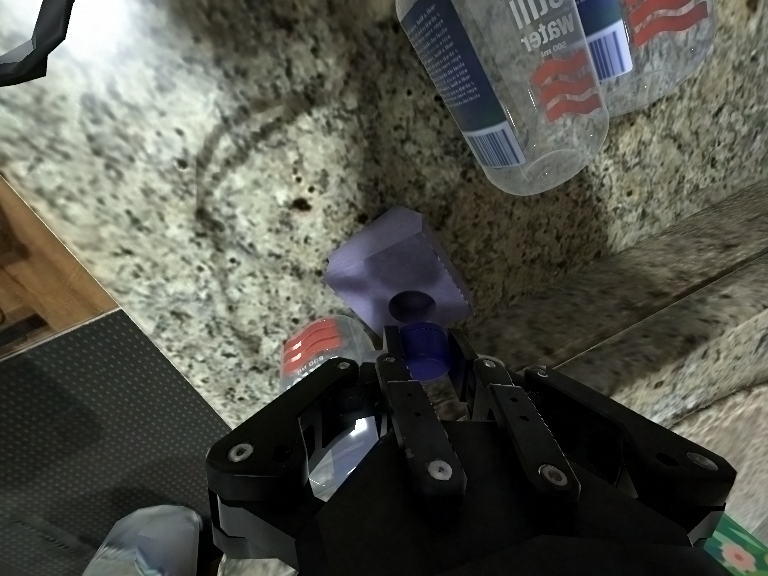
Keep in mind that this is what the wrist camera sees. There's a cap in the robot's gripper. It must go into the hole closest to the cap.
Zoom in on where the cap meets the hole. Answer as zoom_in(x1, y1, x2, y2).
zoom_in(360, 230, 510, 380)
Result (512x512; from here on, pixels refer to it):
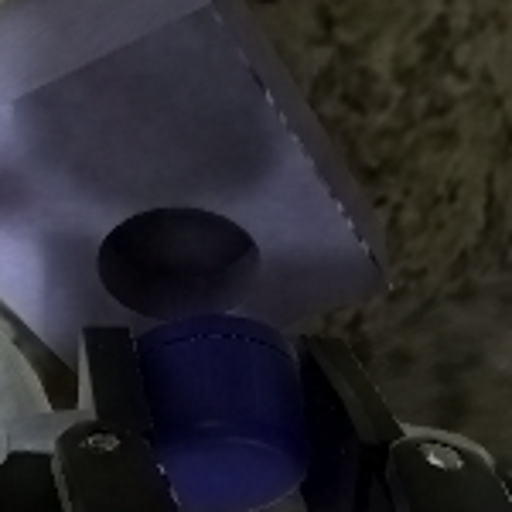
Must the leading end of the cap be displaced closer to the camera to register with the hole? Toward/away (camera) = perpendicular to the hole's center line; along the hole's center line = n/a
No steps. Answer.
No
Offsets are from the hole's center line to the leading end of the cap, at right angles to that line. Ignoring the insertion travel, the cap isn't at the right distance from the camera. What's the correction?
Move it farther from the camera.
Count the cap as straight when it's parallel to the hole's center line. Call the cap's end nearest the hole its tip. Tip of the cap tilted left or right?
Left
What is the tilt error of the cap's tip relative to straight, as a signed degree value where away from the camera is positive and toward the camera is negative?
-4°
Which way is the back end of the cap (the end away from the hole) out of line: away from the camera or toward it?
Away from the camera
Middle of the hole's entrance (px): (178, 267)
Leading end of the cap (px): (207, 366)
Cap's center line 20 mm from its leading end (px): (217, 477)
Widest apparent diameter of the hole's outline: 165 px
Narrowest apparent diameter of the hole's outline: 114 px
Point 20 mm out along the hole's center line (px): (177, 347)
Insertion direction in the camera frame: [0.08, -0.67, 0.74]
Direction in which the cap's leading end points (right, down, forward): [0.01, -0.72, 0.69]
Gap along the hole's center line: 31.6 mm
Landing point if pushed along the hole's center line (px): (206, 233)
